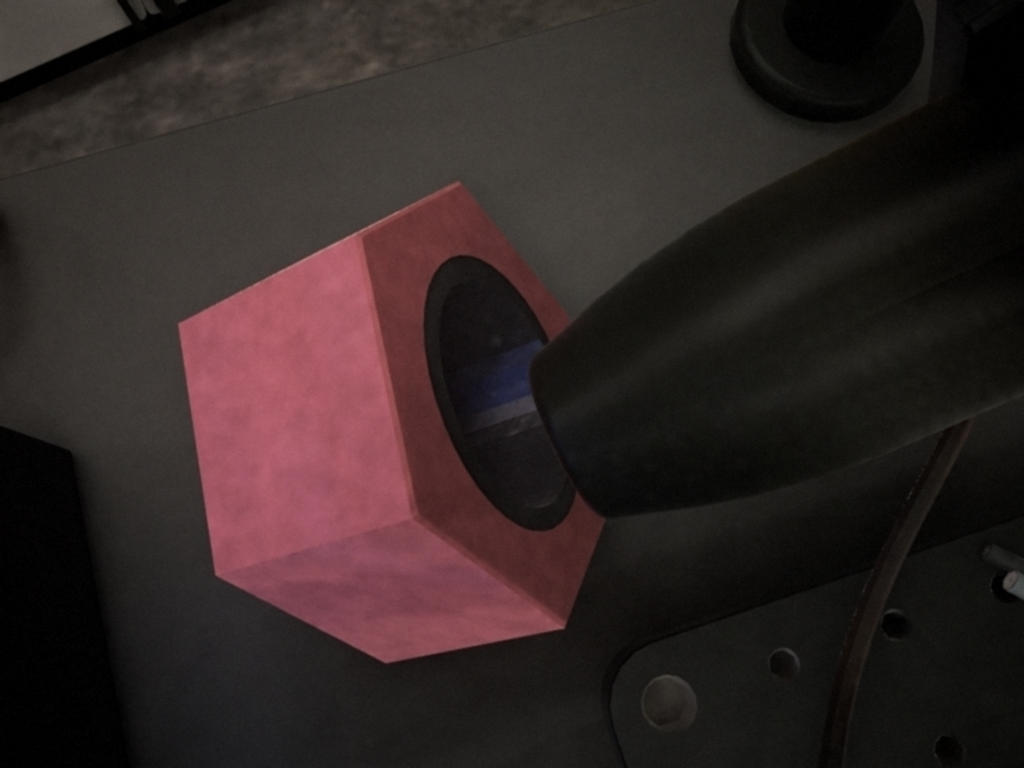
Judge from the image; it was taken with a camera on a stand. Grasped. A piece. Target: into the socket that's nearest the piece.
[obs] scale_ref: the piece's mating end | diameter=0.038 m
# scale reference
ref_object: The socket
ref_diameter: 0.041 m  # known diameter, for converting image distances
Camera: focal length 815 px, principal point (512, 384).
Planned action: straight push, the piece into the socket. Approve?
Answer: Not yet. Tilt the piece's tail end 7° down in the image and 15° toward the camera, pivoting on its leading end. Shift the piece 10 mm up in the image and 18 mm away from the camera. Then guide it straight in.
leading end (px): (561, 441)
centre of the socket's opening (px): (510, 389)
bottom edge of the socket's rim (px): (549, 504)
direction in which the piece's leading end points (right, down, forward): [-0.88, 0.43, 0.18]
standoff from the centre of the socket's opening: 14 mm
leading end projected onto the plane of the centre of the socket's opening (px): (481, 466)
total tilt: 17°
